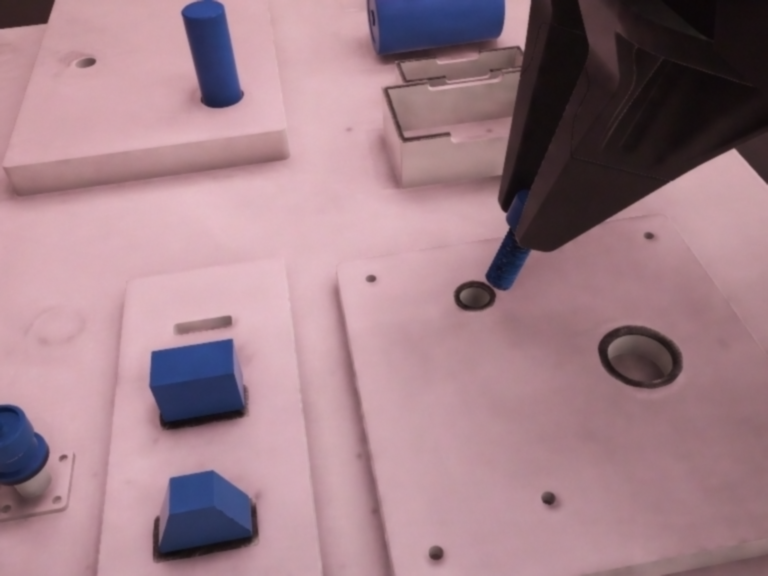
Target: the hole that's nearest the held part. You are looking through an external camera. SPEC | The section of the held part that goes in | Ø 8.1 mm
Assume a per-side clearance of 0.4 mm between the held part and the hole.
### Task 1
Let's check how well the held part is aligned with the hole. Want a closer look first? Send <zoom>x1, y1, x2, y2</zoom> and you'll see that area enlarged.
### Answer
<zoom>440, 220, 550, 330</zoom>
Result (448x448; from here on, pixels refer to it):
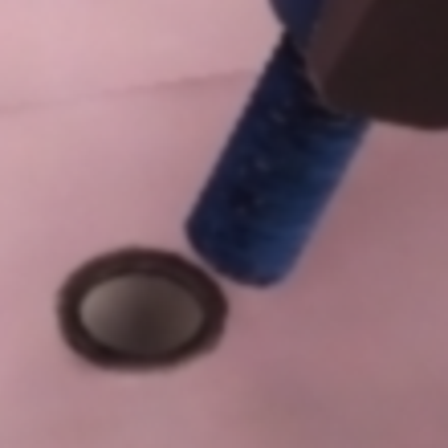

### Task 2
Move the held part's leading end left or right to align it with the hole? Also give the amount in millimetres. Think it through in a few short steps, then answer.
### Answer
Leading end at (235, 251), hole at (141, 310)
Gap along the axis ≈ 8.6 mm
Pushed straight in, it lands at (228, 336)
Its miss has a component of 88.5 px right
Scale that way ≈ 13.85 px/mm
Offset = 88.5 / 13.85 = 6.4 mm
So: left, 6.4 mm

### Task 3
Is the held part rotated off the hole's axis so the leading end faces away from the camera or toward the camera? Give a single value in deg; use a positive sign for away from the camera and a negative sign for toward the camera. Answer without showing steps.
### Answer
-9

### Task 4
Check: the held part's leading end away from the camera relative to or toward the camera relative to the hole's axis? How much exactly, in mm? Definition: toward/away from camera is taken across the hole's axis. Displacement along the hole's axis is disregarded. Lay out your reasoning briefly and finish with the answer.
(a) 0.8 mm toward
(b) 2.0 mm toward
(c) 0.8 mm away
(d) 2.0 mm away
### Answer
Leading end at (235, 251), hole at (141, 310)
Gap along the axis ≈ 8.6 mm
Pushed straight in, it lands at (228, 336)
Its miss has a component of 19.7 px toward the camera
Scale that way ≈ 9.82 px/mm
Offset = 19.7 / 9.82 = 2.0 mm
So: b

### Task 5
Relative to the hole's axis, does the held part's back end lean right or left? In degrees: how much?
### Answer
right, 19°

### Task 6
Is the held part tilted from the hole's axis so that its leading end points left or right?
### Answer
left
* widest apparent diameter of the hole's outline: 122 px
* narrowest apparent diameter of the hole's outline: 86 px
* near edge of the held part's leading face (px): (236, 286)
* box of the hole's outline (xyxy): [80, 267, 202, 354]
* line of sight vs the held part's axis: 57°
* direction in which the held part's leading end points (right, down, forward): [-0.30, 0.74, 0.60]
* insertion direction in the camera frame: [0.04, 0.71, 0.70]
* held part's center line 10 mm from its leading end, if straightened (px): (244, 146)
